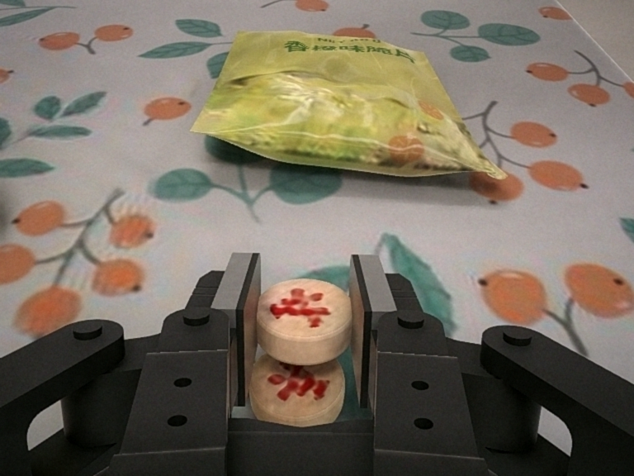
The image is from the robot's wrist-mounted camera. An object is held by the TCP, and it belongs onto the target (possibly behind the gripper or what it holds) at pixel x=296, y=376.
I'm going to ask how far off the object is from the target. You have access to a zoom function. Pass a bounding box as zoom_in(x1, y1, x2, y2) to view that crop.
zoom_in(220, 260, 410, 450)
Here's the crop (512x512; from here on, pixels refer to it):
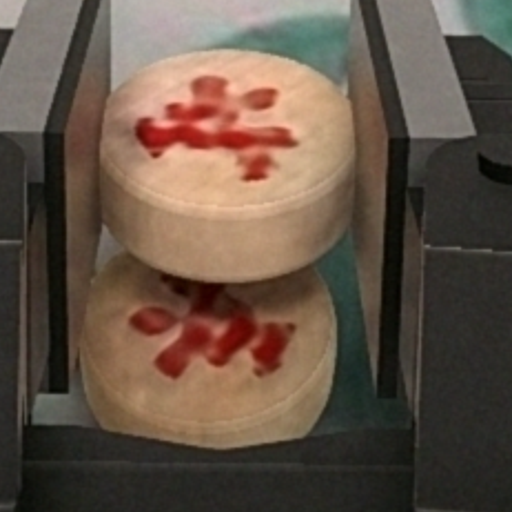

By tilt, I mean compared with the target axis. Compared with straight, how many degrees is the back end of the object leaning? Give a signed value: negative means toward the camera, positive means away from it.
+9.0°

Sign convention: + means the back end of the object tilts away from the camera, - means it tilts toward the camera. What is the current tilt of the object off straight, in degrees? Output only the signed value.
+9.0

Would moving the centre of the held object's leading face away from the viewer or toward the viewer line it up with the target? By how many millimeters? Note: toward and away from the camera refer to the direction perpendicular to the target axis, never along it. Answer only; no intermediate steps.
Toward, 6 mm

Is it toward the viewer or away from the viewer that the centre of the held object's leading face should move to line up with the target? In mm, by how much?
Toward, 6 mm

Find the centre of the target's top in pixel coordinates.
[207, 312]

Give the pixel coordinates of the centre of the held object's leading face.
[227, 200]

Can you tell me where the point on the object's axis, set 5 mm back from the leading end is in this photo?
[228, 158]

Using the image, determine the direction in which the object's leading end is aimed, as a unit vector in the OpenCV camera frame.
[-0.02, 0.86, 0.51]

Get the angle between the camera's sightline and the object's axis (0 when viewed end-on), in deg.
50.7°

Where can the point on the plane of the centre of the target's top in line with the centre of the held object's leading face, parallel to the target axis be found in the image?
[227, 266]
